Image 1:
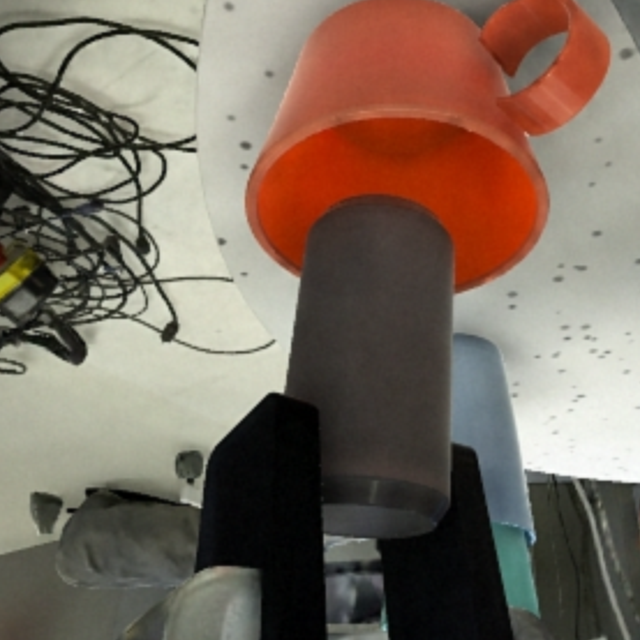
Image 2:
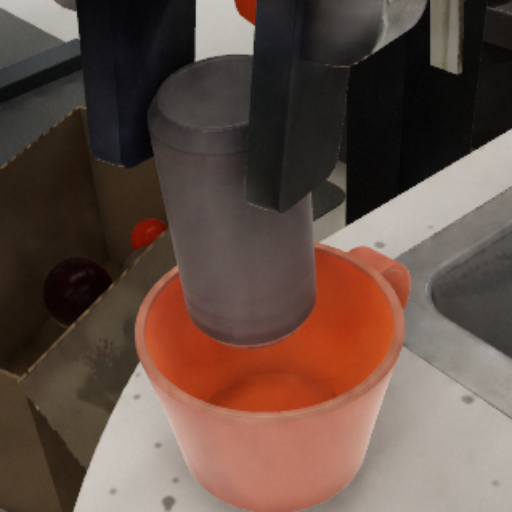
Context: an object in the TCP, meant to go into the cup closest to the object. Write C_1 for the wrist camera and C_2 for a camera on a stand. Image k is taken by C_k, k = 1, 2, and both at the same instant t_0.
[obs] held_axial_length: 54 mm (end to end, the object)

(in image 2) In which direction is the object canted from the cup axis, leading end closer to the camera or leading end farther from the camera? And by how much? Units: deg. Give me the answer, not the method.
4° farther
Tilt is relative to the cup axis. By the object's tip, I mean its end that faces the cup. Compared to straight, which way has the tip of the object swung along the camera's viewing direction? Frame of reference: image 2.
Away from the camera
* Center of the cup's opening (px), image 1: (397, 221)
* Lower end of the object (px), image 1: (381, 231)
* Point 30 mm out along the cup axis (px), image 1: (397, 359)
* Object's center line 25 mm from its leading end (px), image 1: (372, 351)
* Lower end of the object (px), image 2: (252, 308)
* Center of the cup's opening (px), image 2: (267, 318)
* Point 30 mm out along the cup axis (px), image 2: (261, 203)
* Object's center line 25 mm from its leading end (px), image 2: (240, 219)
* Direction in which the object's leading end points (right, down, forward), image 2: [0.15, 0.68, 0.72]
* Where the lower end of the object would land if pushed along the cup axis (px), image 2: (253, 317)
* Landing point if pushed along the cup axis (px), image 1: (382, 220)
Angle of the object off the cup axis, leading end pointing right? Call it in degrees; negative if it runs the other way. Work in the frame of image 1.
3
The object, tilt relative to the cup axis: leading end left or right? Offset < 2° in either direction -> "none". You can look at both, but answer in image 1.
Right
